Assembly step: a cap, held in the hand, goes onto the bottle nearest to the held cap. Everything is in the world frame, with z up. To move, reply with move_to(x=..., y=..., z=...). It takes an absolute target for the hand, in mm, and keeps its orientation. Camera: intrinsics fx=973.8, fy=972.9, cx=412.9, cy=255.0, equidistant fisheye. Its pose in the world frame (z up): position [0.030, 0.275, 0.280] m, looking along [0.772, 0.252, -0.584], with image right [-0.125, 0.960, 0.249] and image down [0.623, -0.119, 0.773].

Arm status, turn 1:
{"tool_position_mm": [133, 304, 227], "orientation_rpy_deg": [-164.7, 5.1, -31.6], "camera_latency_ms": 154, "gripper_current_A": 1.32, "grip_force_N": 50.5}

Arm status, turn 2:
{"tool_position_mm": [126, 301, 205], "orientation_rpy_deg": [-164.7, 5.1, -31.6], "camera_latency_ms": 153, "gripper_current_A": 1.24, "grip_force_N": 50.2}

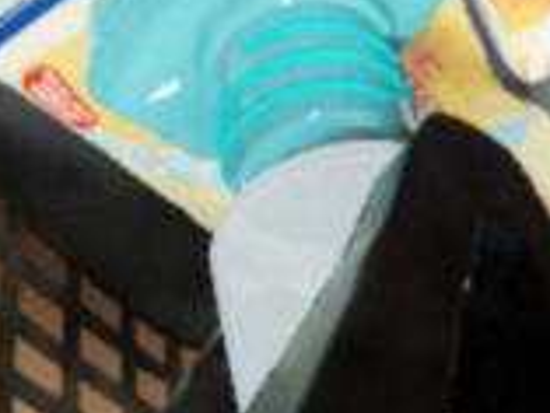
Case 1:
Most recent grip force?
50.2 N
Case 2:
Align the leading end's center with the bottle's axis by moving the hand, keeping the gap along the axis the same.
move_to(x=129, y=302, z=205)
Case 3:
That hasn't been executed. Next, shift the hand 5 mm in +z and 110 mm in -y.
move_to(x=126, y=191, z=210)
